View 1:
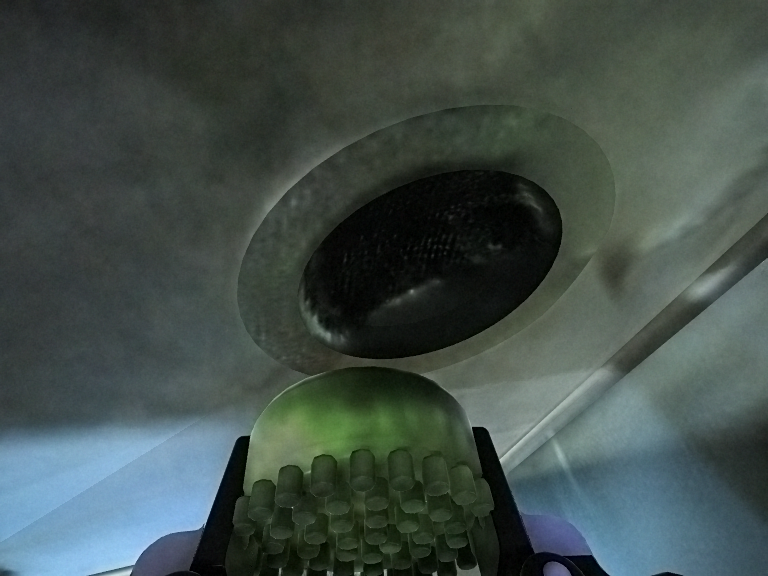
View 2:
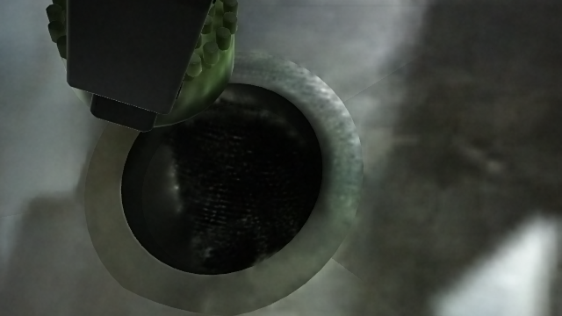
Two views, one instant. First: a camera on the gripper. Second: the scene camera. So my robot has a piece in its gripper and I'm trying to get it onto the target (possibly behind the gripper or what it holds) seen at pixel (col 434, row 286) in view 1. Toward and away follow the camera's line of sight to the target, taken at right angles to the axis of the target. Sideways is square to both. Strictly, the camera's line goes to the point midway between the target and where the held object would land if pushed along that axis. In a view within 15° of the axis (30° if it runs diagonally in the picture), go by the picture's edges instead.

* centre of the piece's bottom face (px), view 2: (152, 67)
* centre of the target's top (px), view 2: (219, 171)
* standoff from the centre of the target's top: 31 mm
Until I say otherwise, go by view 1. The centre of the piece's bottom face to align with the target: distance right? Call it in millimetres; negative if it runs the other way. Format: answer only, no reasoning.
34
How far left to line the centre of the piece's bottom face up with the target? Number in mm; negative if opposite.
-34
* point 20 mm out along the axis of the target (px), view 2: (204, 151)
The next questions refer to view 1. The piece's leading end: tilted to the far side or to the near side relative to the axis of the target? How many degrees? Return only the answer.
far side, 15.3 degrees
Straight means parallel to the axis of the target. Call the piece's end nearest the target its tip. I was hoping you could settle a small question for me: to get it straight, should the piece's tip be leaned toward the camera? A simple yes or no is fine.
Yes
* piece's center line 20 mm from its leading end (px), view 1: (365, 499)
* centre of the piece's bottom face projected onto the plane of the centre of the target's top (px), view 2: (178, 106)
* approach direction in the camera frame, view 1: [-0.25, -0.75, 0.61]
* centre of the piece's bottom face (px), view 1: (362, 431)
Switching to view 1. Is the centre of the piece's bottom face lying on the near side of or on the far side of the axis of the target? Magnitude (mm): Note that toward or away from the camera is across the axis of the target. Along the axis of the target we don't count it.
far side, 16 mm
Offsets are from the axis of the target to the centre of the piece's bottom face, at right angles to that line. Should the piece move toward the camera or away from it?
toward
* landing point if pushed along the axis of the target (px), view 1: (342, 345)
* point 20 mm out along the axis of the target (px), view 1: (457, 339)
